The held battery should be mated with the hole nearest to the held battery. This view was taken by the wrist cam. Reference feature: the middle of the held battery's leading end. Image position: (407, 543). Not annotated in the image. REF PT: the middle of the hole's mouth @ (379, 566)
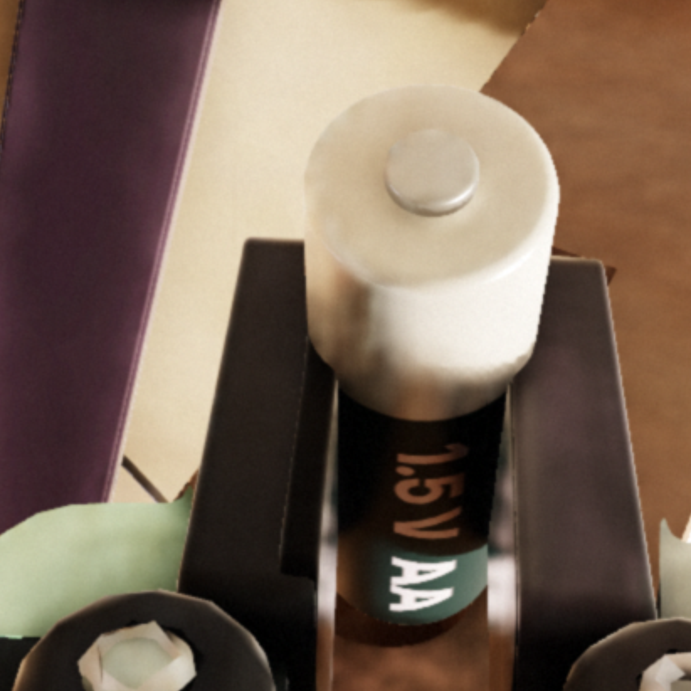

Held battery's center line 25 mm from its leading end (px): (417, 388)
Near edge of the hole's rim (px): (366, 645)
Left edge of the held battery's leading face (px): (317, 528)
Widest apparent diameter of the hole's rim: 198 px
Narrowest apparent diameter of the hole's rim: 151 px
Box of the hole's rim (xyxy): [281, 493, 478, 646]
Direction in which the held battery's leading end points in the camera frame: [0.02, 0.59, 0.81]
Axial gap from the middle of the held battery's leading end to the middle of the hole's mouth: 3.1 mm
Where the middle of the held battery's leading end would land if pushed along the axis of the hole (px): (402, 569)
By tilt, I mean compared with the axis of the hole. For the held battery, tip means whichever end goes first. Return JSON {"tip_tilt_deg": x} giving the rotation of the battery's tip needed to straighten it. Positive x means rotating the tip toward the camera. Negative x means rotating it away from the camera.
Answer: {"tip_tilt_deg": 19.0}
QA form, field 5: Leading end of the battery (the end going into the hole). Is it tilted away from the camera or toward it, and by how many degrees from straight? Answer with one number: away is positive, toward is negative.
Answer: 19.0°
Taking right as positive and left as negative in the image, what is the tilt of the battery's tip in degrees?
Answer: 2.5°
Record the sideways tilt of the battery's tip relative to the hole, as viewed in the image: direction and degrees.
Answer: Right, 2.5°
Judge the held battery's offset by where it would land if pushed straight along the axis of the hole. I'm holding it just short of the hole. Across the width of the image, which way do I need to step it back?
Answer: To the left.
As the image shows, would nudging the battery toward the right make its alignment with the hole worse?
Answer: Yes
